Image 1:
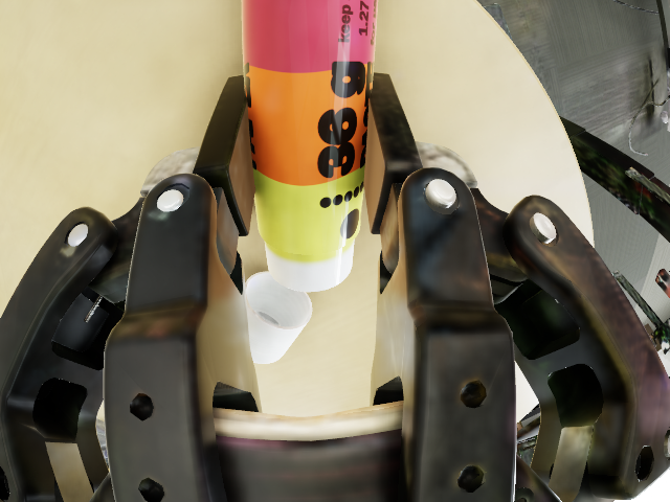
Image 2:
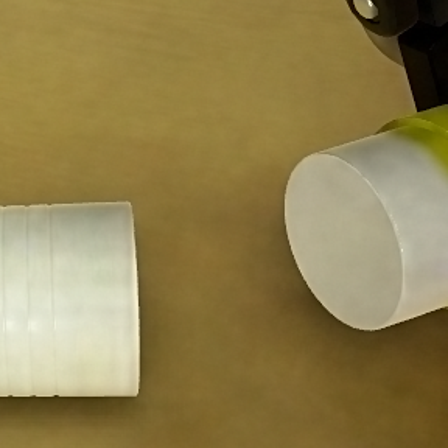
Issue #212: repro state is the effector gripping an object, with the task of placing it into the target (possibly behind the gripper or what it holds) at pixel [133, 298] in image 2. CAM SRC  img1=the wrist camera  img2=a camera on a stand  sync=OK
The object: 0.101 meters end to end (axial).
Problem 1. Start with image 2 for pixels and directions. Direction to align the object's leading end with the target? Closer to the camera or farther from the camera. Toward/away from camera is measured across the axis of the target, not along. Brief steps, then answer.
Image 2: leading end at (339, 242), target at (133, 298)
Image 1: leading end at (309, 262), target at (278, 298)
Let g be the gap along the axis, d the offset away from image 2's camera, and s the offset downward in image 2
s ≈ -7.4 mm
In image 2 it looks 29.3 mm out along the axis: 1.0 g - 0.05 d = 29.3
In image 1 it looks 2.6 mm across the axis (right is positive): -0.96 d + 0.28 s = 2.6
Solving: g = 29.1 mm, d = -4.9 mm
Final answer: farther
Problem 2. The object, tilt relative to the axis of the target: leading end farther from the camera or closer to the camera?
closer
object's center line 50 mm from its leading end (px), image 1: (308, 99)
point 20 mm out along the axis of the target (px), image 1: (299, 263)
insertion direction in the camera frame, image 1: [-0.47, 0.71, 0.52]
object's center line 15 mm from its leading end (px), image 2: (427, 214)
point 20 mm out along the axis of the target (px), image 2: (271, 295)
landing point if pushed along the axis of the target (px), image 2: (133, 248)
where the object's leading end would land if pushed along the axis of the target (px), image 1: (277, 315)
